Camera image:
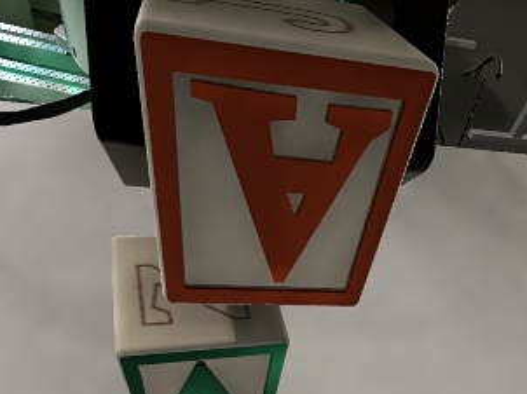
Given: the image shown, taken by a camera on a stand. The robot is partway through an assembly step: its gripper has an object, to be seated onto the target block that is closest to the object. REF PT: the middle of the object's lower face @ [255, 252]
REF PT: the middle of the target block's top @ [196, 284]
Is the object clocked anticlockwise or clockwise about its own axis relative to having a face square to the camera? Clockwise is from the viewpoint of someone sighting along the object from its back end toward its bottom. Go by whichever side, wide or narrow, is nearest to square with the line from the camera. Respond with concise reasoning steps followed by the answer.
Across its bottom, its midline runs from [165, 248] to [338, 256]
Square to the camera, that would run from [167, 241] to [340, 264]
So it's rolled about 9° anticlockwise
Answer: anticlockwise
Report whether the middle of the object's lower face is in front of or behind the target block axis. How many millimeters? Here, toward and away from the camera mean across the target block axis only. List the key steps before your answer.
Bottom at [255, 252], target block at [196, 284]
Gap along the axis ≈ 8.0 mm
Pushed straight on, it lands at [251, 288]
Its miss has a component of 1.0 px away from the viewer
Scale that way ≈ 3.74 px/mm
Offset = 1.0 / 3.74 = 0.3 mm
Answer: behind, 0.3 mm
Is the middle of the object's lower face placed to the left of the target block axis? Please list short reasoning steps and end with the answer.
Bottom at [255, 252], target block at [196, 284]
Gap along the axis ≈ 8.0 mm
Pushed straight on, it lands at [251, 288]
Its miss has a component of 55.2 px to the right
Scale that way ≈ 5.34 px/mm
Offset = 55.2 / 5.34 = 10.3 mm
Answer: no
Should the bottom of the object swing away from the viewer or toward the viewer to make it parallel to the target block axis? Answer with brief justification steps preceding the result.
Bottom at [255, 252]
30 mm back along its center line: [278, 13]
If it were straight, that would be at [280, 23]
The difference has a component of 12.8 px away from the viewer
At about 3.4 px/mm, that's 12.8 / 3.4 = 3.8 mm
Its back end leans asin(3.8 / 30) = 7° that way, so its bottom points toward the viewer
Answer: away
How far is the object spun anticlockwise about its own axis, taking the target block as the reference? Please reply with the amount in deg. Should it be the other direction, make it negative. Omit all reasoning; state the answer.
-6
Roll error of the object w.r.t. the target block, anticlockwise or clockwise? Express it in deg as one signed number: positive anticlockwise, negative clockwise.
-6
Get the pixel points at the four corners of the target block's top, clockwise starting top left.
[108, 232], [259, 230], [293, 341], [113, 356]
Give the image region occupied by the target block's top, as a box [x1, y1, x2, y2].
[108, 230, 293, 356]
